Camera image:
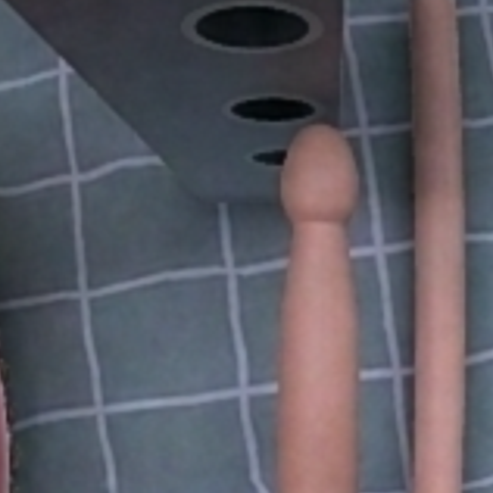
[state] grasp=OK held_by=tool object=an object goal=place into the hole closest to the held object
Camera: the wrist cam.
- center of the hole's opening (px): (273, 110)
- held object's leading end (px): (319, 125)
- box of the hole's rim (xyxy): [231, 97, 315, 121]
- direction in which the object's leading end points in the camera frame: [0.00, -0.99, -0.12]
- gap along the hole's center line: 0.0036 m
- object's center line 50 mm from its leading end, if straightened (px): (318, 397)
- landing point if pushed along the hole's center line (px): (319, 106)
